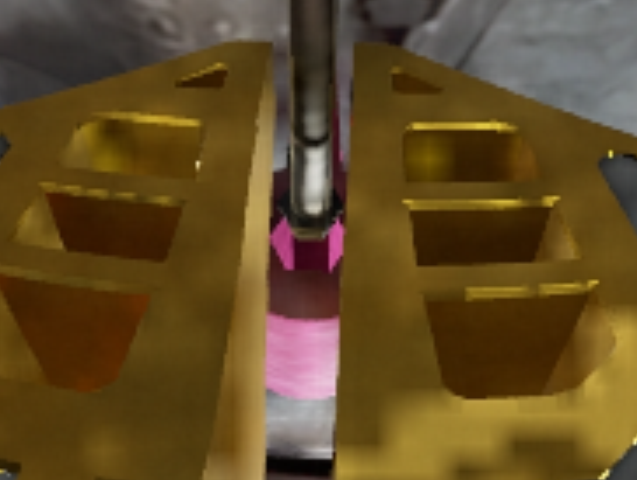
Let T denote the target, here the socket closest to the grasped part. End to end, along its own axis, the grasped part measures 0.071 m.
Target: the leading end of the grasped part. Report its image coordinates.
(310, 220)
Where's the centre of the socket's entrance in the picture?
(309, 239)
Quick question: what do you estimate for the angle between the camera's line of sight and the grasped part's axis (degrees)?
29
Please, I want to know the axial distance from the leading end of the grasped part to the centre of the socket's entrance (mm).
5.1
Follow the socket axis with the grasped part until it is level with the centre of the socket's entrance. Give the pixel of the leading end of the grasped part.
(310, 237)
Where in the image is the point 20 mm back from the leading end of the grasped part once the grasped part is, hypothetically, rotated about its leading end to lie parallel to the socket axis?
(311, 138)
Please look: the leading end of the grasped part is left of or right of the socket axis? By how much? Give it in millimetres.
0.1 mm right
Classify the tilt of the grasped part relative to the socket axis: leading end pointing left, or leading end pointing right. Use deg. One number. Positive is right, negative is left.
0
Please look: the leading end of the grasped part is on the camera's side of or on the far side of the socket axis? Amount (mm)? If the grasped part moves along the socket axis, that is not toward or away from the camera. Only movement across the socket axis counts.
0.3 mm to the far side
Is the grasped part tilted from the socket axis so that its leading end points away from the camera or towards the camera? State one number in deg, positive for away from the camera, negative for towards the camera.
0
